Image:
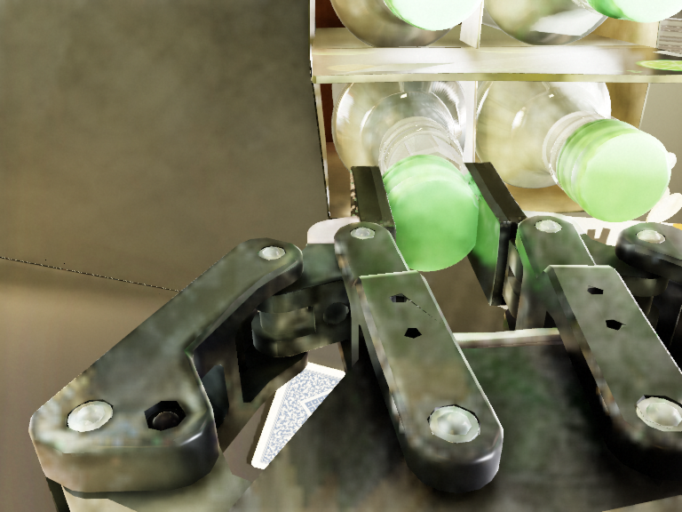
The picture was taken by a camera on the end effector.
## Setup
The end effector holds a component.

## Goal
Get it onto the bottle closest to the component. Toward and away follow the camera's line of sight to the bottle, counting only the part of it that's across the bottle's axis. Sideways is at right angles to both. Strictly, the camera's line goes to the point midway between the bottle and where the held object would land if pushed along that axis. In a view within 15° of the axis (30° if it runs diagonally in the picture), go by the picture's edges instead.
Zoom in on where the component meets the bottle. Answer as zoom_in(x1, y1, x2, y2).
zoom_in(320, 100, 510, 290)
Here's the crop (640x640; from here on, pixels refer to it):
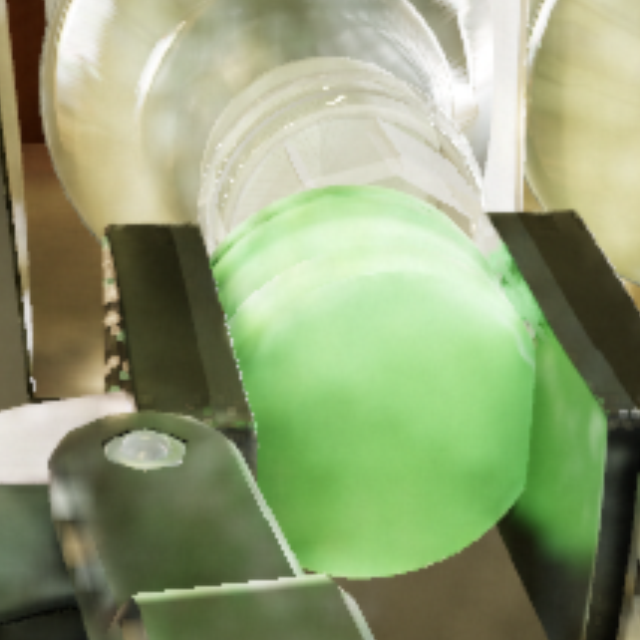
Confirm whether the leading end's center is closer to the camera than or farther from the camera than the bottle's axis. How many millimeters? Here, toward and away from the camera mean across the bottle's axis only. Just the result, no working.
1.4 mm farther
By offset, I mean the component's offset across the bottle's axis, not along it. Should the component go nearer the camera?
Yes
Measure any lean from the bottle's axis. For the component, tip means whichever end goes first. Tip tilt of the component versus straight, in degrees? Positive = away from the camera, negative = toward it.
-5°
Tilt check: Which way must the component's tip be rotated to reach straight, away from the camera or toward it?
The tip must be rotated 5° away from the camera.
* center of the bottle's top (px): (377, 281)
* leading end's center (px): (337, 333)
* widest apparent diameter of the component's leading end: 322 px
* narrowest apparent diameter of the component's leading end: 284 px
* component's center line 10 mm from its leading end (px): (360, 388)
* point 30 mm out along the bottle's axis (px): (450, 419)
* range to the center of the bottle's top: 17.2 cm
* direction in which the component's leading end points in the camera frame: [-0.06, -0.49, 0.87]
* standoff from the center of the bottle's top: 2.8 mm
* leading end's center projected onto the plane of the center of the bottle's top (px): (332, 322)
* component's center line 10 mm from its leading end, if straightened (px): (356, 377)
